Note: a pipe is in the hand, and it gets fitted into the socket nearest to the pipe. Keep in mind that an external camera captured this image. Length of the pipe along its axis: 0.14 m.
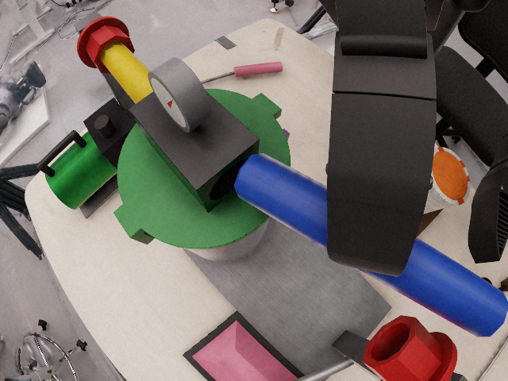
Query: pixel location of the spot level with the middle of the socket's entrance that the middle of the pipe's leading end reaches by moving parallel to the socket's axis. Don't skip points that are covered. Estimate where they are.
(238, 164)
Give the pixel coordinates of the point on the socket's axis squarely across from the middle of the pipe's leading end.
(240, 189)
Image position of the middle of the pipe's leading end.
(248, 173)
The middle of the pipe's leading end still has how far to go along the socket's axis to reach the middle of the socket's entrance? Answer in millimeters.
7 mm
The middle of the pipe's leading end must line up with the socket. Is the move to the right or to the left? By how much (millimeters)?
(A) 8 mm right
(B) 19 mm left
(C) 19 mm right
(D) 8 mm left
D
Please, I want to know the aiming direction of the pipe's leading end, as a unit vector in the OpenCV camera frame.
[-0.81, -0.47, 0.36]
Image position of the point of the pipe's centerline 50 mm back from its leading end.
(343, 227)
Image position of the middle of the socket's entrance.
(231, 179)
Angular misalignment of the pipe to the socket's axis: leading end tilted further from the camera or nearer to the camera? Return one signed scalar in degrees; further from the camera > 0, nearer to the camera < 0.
+8
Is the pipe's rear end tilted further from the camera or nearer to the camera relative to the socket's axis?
nearer
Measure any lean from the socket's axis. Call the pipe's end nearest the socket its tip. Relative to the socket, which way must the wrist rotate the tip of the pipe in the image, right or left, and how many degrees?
Right, 14 degrees
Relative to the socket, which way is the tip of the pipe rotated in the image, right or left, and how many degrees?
Left, 14 degrees
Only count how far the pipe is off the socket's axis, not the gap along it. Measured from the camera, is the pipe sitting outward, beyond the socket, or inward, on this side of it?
Inward
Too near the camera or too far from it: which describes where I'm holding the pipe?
Too near the camera.
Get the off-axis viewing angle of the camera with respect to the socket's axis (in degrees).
71°
